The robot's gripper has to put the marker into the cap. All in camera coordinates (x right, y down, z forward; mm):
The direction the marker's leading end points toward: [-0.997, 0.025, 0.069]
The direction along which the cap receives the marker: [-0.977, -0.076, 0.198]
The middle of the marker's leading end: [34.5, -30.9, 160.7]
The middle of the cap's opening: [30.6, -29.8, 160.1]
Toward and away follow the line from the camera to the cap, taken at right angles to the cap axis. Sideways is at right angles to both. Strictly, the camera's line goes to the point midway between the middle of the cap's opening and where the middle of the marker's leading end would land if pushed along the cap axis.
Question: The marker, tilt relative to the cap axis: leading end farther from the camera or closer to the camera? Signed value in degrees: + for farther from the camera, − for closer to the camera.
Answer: -8

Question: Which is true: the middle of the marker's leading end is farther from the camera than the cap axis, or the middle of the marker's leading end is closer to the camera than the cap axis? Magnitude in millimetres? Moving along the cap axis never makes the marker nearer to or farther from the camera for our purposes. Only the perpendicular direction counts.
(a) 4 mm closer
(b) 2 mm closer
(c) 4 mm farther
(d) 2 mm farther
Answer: d

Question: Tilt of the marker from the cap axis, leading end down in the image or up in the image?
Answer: down

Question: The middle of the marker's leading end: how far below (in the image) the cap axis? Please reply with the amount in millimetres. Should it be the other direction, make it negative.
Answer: -1
